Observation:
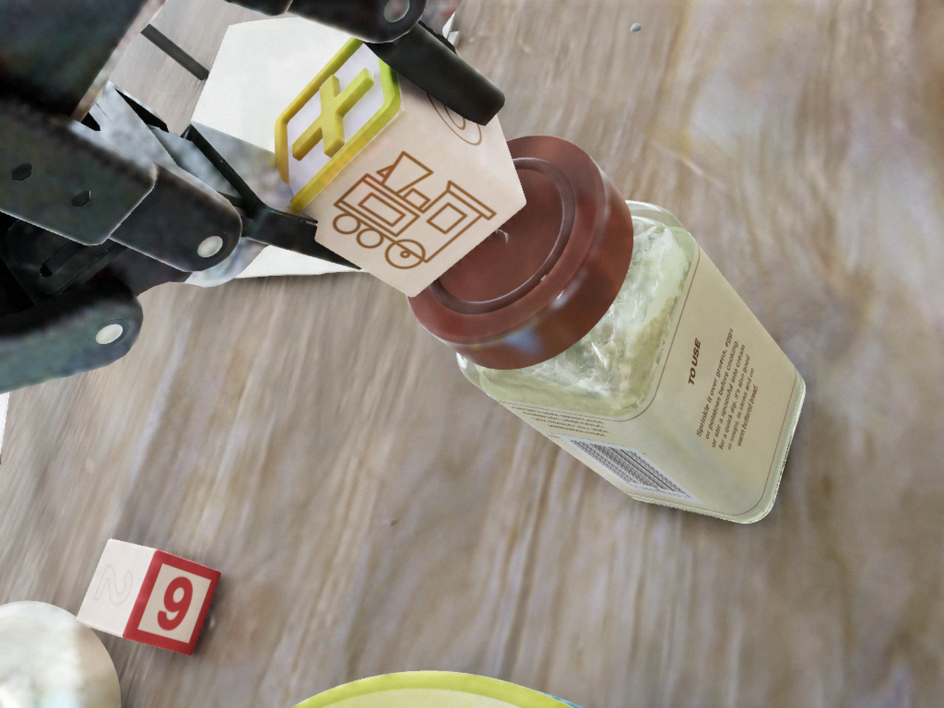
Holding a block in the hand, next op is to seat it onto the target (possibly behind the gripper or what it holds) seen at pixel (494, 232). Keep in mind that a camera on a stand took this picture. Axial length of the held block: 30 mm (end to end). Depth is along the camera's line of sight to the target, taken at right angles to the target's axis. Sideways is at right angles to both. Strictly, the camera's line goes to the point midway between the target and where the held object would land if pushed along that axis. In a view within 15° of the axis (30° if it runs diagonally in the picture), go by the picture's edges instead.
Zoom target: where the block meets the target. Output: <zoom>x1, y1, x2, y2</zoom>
<zoom>210, 0, 700, 490</zoom>
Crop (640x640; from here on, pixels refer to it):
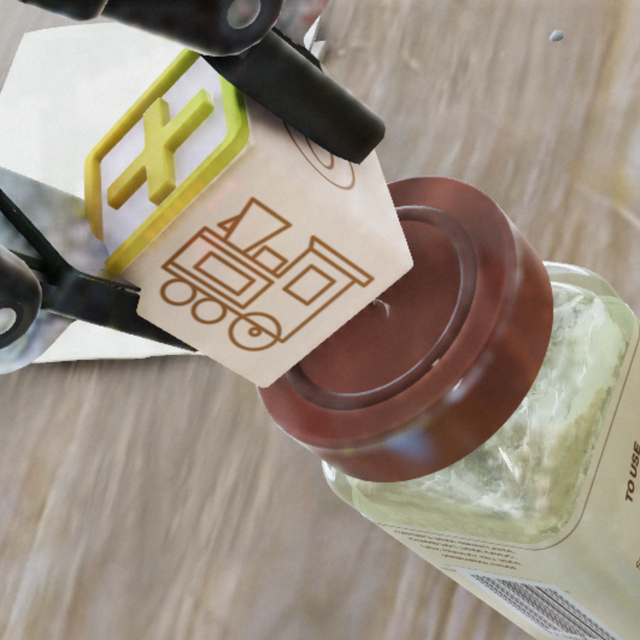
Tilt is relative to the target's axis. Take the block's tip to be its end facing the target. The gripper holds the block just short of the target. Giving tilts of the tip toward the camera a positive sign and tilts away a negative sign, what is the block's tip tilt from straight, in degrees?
+7°
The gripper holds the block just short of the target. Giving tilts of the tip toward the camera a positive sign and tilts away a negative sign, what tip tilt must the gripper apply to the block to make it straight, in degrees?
-7°
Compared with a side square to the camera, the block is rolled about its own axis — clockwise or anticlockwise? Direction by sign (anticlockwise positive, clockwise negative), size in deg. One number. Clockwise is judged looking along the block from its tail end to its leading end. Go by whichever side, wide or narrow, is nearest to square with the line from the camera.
-24
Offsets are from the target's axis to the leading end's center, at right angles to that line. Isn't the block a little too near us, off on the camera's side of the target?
No
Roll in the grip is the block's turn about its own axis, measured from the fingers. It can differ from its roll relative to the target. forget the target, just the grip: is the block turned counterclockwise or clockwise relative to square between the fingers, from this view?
clockwise
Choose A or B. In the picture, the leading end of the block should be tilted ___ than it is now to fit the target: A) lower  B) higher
A
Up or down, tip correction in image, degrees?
Down 6°
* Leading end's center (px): (321, 265)
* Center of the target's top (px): (371, 303)
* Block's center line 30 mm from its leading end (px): (154, 145)
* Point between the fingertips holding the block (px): (250, 196)
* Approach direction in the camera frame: [0.56, 0.42, 0.71]
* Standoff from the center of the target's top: 9.5 mm
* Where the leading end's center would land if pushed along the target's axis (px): (358, 300)
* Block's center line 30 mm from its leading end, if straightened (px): (181, 135)
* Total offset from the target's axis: 2.7 mm
